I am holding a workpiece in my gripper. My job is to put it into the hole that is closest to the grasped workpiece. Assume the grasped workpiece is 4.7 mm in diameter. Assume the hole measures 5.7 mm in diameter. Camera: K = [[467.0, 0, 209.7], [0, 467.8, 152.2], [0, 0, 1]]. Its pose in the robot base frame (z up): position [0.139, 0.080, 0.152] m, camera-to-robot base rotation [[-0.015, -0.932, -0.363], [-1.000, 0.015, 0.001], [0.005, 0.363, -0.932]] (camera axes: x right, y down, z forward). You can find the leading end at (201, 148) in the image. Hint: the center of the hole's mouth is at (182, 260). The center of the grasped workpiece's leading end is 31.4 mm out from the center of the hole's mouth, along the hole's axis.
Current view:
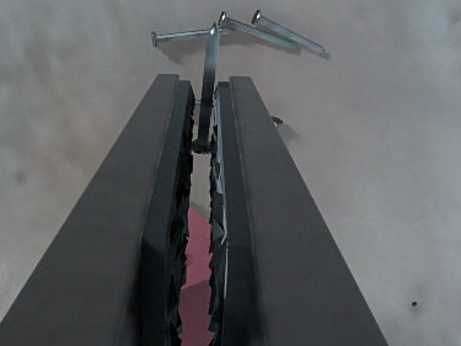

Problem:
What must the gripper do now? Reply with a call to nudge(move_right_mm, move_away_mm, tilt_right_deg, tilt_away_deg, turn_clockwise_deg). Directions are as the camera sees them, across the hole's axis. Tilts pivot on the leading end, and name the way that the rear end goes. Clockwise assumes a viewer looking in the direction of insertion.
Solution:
nudge(-4.8, 10.2, -6, 11, 0)
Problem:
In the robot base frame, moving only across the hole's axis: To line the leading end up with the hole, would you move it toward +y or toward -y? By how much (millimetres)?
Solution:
+y, 5.3 mm
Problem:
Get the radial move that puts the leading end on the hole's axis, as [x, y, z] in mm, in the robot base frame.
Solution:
[0.0, 5.3, -9.9]
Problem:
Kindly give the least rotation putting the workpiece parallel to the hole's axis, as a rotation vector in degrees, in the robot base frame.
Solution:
[0, 11, 6]
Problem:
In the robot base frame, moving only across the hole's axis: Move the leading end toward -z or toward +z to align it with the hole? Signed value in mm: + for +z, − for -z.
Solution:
-9.9
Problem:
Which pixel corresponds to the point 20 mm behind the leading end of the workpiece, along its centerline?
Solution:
(212, 45)
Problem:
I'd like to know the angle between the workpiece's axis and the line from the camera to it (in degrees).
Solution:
58.7 deg
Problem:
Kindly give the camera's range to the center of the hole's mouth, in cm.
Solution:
11.2 cm
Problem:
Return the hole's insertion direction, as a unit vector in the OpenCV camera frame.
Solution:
[0.01, 0.93, 0.36]
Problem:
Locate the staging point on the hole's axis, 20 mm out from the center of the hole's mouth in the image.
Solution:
(179, 181)
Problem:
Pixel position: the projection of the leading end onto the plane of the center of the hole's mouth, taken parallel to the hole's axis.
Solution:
(204, 286)
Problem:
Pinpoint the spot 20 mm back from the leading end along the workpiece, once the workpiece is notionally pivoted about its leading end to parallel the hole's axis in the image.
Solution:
(199, 39)
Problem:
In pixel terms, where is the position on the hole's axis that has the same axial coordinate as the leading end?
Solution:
(176, 131)
